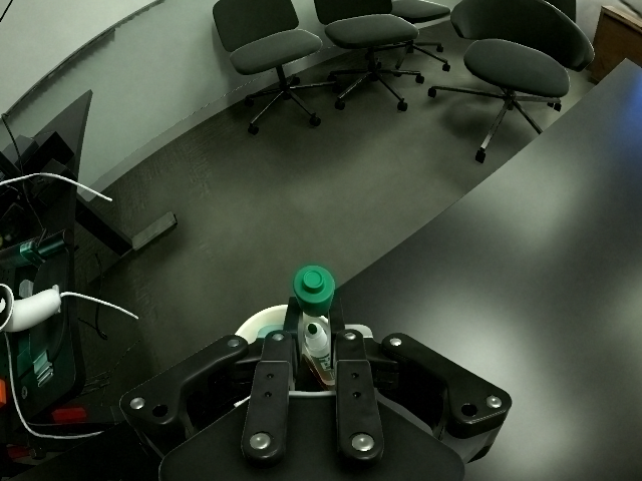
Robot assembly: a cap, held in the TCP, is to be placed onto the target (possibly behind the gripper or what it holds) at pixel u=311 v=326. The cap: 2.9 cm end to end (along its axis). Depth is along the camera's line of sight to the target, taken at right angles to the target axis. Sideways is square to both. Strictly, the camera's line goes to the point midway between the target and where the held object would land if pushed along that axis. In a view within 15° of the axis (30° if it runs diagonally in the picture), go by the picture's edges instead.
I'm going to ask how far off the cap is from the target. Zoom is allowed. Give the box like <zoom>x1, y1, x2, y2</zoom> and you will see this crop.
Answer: <zoom>270, 240, 380, 350</zoom>
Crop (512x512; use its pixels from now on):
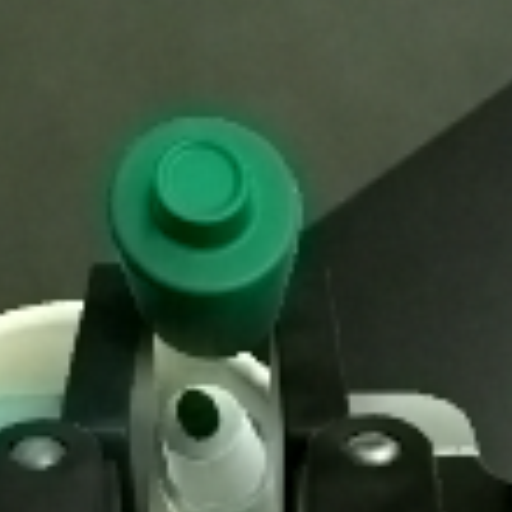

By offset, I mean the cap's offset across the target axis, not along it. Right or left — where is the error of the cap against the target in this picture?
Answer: Right

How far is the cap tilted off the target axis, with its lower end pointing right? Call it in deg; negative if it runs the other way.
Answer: -9
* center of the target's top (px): (191, 400)
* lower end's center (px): (208, 290)
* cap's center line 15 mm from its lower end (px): (204, 232)
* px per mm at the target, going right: 7.9
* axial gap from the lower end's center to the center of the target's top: 27 mm
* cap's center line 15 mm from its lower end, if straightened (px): (179, 235)
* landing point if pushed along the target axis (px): (251, 367)
